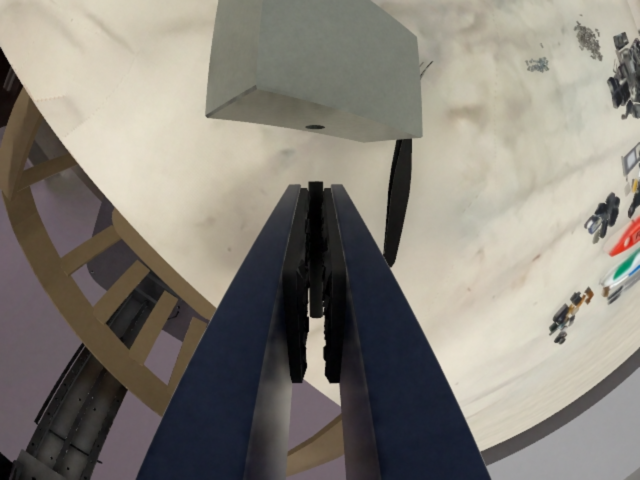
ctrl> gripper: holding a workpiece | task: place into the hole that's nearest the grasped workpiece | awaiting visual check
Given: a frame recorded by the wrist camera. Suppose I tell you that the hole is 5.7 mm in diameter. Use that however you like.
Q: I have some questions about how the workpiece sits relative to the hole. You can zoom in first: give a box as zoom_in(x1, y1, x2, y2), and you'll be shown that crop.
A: zoom_in(240, 70, 430, 260)
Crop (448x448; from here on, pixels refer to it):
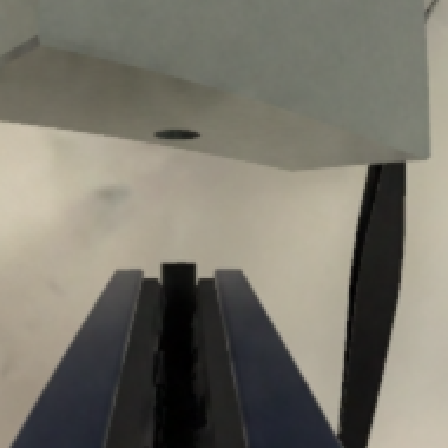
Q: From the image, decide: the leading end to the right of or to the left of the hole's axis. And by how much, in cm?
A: 0.04 cm right
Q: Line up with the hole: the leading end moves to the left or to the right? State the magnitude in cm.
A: 0.04 cm left
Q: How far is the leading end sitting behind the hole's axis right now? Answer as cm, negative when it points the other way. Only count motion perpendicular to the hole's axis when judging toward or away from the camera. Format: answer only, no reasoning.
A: 0.83
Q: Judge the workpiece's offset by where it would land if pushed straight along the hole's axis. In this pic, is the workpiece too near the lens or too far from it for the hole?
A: Too far
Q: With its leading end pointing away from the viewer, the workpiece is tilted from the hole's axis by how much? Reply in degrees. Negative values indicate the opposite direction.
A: 0
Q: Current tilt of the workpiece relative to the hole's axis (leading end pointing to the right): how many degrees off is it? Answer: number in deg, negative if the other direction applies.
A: -1
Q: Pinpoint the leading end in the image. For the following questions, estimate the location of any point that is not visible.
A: (178, 263)
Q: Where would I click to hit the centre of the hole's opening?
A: (176, 135)
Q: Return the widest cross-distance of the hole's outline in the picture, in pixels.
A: 47
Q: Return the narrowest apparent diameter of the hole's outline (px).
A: 10
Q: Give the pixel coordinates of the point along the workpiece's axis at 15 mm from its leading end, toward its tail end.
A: (179, 374)
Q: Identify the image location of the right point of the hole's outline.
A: (200, 135)
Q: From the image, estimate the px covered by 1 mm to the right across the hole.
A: 8.2
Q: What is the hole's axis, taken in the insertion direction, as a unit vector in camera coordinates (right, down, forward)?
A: [0.01, -0.98, -0.18]
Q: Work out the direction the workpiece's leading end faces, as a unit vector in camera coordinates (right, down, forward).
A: [0.00, -0.98, -0.17]
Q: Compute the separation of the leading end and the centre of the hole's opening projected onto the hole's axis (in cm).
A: 1.57
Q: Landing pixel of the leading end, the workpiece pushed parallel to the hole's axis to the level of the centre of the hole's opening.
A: (179, 147)
